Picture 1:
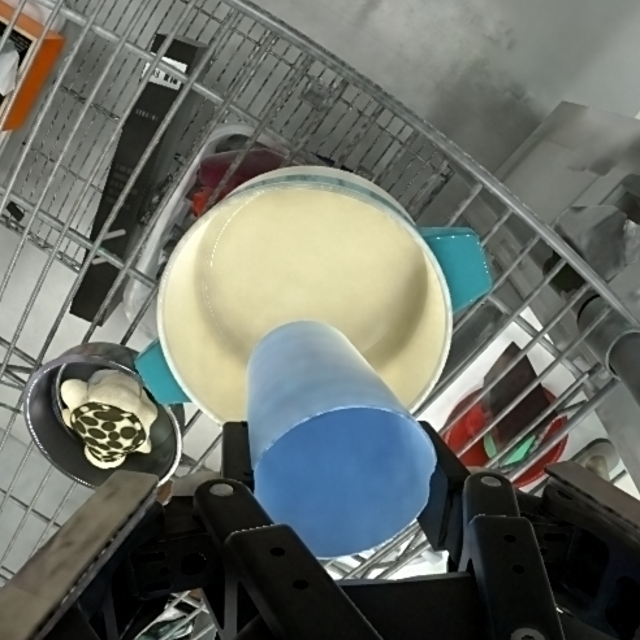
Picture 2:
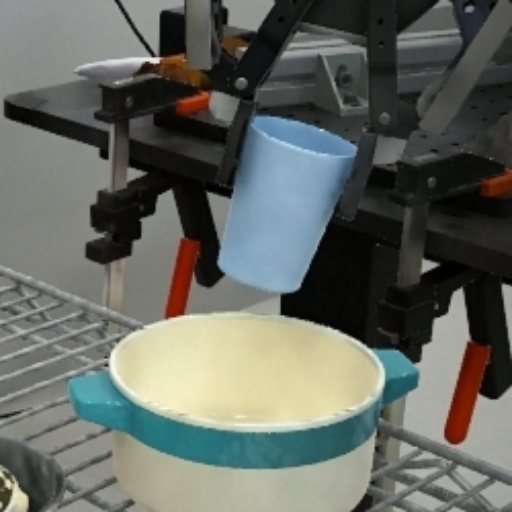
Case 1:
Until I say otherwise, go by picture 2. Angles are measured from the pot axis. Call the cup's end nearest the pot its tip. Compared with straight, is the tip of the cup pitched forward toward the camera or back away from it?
The tip is pitched forward toward the camera.
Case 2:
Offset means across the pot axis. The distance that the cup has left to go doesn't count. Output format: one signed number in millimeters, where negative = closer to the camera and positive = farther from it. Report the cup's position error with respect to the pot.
6.0
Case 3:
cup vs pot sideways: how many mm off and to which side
3.0 mm, right
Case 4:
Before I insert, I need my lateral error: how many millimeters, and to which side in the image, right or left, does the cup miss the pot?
3.0 mm, right
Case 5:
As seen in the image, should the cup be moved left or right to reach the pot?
Left
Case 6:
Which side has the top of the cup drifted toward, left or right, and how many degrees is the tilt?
Right, 14°
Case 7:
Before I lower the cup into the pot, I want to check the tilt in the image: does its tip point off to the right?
No
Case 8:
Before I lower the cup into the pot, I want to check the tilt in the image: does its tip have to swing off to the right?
Yes
